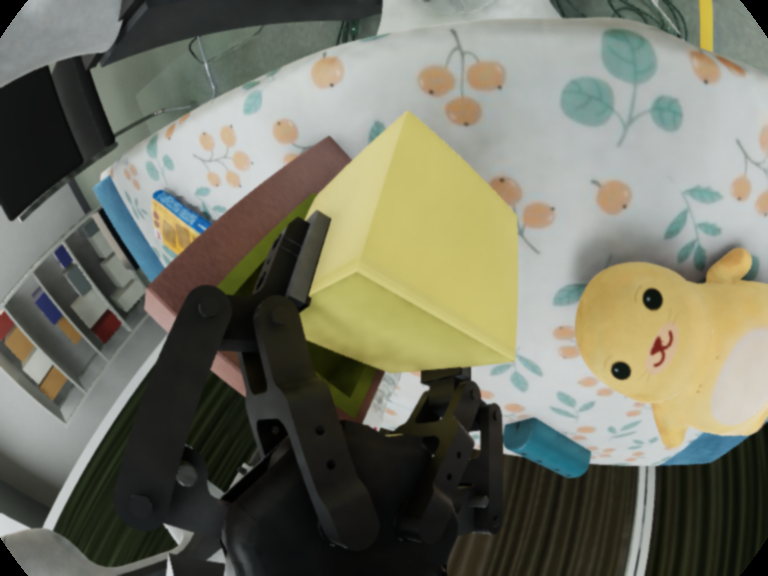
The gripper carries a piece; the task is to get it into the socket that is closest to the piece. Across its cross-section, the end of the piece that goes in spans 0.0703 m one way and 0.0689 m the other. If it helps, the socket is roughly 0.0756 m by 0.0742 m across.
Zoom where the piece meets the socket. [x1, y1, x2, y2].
[90, 150, 480, 540]
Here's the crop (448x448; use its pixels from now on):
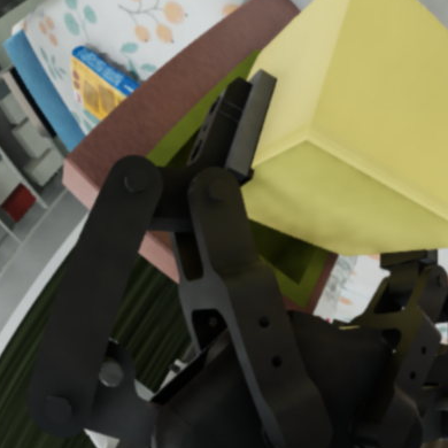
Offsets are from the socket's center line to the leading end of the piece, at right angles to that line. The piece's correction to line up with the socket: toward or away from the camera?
Toward
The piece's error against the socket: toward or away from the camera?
Away
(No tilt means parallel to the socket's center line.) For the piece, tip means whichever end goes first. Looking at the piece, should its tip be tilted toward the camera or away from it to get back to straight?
toward
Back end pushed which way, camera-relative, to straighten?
Away from the camera.
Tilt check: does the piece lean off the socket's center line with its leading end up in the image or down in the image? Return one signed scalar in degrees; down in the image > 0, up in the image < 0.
-0.6
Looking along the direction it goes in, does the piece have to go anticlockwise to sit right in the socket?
No
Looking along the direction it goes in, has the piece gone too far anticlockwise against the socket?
Yes
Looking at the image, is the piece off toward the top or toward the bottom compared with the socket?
It's off toward the top of the image.
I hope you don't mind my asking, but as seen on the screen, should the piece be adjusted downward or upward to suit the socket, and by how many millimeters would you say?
Downward, 1 mm
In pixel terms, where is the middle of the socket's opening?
x=275, y=168
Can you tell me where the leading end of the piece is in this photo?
x=299, y=154
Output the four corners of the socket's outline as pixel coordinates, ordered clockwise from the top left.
x=257, y=64, x=354, y=167, x=298, y=285, x=161, y=170
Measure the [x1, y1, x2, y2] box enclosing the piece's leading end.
[197, 53, 370, 256]
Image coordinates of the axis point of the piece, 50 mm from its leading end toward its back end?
x=381, y=116
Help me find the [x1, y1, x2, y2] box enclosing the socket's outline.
[161, 64, 354, 285]
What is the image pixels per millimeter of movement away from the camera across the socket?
1.7
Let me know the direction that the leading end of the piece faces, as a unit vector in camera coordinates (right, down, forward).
[-0.62, 0.24, 0.75]
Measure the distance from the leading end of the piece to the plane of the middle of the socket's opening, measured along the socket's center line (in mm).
14 mm
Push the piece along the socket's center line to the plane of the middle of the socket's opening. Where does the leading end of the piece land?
x=280, y=163
